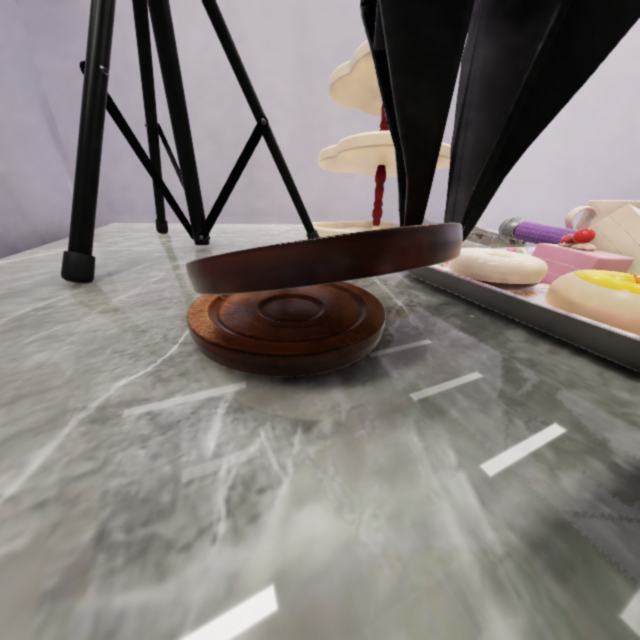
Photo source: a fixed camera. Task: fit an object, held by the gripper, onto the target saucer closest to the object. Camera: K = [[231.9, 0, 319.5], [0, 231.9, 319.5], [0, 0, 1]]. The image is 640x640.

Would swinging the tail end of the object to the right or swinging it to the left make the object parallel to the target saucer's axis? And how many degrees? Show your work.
Leading end at (323, 271)
10 mm back along its center line: (320, 249)
If it were straight, that would be at (324, 250)
The difference has a component of 3.7 px to the left
At about 2.15 px/mm, that's 3.7 / 2.15 = 1.7 mm
Its tail end leans asin(1.7 / 10) = 10° that way, so its leading end points to the right
Answer: 10 degrees right
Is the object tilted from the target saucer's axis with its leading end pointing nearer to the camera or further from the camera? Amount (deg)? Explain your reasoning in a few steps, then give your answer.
If it were straight, the object would be seen about 74° from end-on
It's seen about 87° from end-on
Its tail end leans 87 - 74 = 13° further from the camera, so its leading end points nearer to the camera
Answer: 13 degrees nearer
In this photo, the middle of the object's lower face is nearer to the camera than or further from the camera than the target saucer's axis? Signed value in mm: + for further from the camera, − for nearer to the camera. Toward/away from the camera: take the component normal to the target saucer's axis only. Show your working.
Leading end at (323, 271), target saucer at (291, 300)
Gap along the axis ≈ 24.5 mm
Pushed straight on, it lands at (321, 317)
Its miss has a component of 15.6 px nearer to the camera
Scale that way ≈ 0.74 px/mm
Offset = 15.6 / 0.74 = 21.1 mm
Answer: -21.1
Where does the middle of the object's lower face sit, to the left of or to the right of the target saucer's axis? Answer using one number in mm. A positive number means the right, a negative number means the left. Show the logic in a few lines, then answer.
Leading end at (323, 271), target saucer at (291, 300)
Gap along the axis ≈ 24.5 mm
Pushed straight on, it lands at (321, 317)
Its miss has a component of 30.4 px to the right
Scale that way ≈ 1.77 px/mm
Offset = 30.4 / 1.77 = 17.2 mm
Answer: +17.2
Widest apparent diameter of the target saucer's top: 200 px
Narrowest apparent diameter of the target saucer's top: 82 px
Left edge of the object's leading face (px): (206, 288)
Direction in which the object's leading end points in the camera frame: [0.14, 0.96, 0.26]
